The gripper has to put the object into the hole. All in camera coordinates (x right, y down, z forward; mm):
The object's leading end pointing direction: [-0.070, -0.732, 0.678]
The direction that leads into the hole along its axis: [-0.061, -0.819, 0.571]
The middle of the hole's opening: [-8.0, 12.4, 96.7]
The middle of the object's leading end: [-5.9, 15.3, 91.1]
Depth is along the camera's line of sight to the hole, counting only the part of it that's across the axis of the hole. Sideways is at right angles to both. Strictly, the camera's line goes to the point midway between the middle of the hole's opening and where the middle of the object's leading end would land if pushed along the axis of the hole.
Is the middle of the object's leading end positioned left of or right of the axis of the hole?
right
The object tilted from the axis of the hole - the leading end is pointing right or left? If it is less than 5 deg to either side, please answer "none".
none
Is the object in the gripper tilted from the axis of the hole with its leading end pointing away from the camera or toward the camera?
away
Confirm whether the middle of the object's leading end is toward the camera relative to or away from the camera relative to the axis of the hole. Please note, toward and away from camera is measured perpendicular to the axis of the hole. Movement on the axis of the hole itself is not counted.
toward
